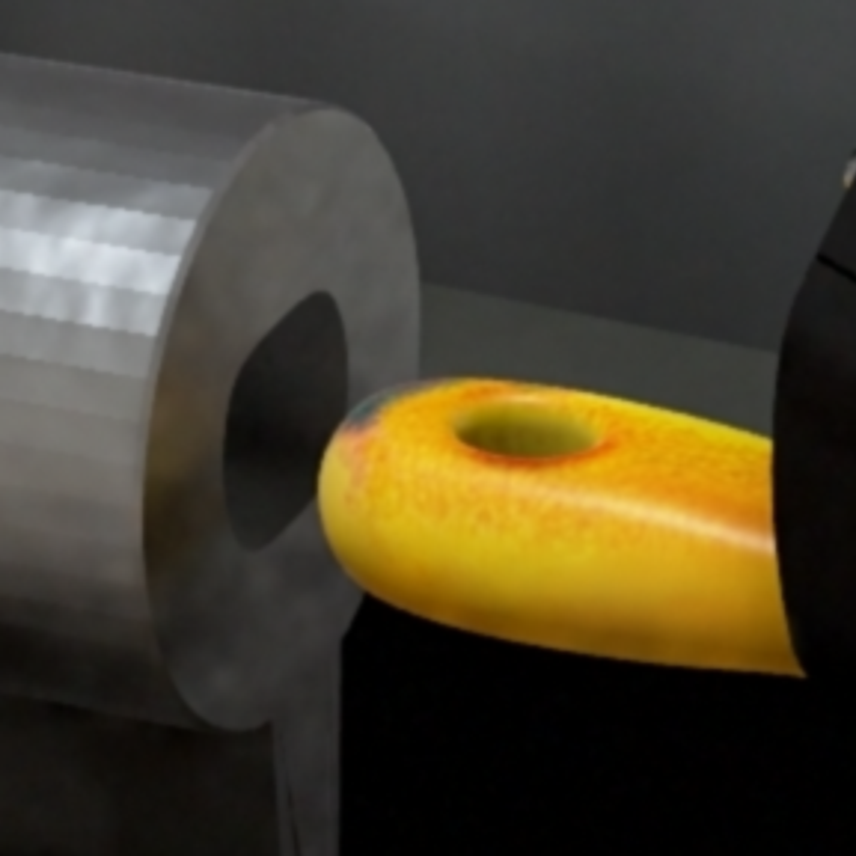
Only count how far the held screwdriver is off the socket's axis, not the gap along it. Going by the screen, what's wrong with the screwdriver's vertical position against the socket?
It's low
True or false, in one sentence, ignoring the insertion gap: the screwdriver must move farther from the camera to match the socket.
True, it must move farther from the camera.
